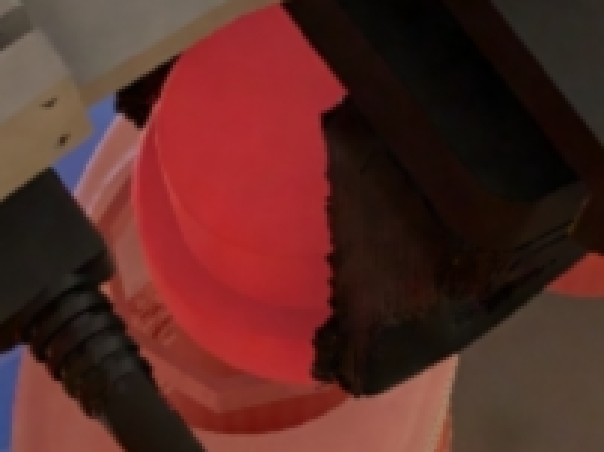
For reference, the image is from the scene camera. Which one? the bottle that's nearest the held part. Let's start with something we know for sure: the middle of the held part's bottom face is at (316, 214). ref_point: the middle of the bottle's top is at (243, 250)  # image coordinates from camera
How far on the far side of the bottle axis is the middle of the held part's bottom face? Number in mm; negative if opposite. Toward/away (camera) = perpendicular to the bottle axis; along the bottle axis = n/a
2.9
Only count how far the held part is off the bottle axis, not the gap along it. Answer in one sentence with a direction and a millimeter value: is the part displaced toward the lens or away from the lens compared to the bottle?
It is displaced 2.9 mm away from the lens.
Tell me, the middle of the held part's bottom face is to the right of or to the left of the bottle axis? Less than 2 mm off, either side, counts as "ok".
right
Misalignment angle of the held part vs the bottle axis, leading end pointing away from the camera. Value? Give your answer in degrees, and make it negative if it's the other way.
-2
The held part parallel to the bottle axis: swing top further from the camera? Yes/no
no
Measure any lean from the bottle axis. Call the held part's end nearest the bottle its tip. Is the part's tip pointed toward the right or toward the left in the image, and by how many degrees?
Toward the right, 5°
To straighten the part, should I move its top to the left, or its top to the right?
Top to the right
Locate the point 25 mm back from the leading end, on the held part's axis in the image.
(296, 129)
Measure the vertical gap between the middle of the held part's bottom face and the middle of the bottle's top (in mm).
3.7 mm
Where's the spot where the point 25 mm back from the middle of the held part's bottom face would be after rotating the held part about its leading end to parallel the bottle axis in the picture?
(319, 138)
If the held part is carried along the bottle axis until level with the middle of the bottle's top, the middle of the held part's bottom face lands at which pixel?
(316, 225)
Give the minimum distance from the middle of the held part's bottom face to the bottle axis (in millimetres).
8.0 mm
